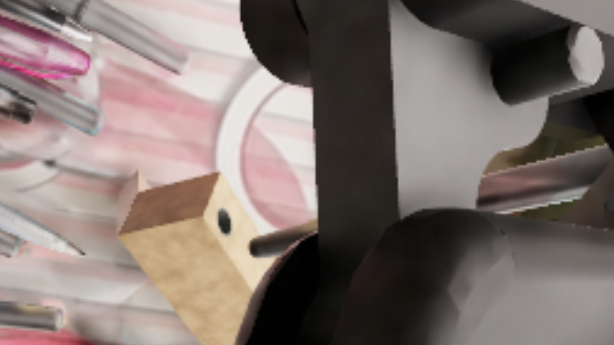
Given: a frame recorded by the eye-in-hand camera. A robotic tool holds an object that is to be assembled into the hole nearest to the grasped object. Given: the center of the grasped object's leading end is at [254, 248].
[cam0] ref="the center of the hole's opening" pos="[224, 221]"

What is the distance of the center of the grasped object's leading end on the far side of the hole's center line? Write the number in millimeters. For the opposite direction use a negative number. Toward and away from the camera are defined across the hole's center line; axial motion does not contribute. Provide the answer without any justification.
-5.4
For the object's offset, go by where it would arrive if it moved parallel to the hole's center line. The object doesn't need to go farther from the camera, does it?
Yes, it does.
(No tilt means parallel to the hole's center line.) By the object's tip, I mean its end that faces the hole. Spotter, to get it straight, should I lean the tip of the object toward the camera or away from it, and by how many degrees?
Toward the camera, 19.5°
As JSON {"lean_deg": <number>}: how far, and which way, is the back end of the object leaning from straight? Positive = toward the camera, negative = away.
{"lean_deg": 19.5}
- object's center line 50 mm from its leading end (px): [386, 218]
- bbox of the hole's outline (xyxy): [217, 209, 231, 234]
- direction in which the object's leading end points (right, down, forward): [-0.68, 0.12, 0.72]
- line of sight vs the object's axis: 42.5°
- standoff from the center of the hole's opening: 11.1 mm
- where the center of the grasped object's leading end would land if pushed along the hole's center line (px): [222, 255]
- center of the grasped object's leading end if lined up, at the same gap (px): [256, 214]
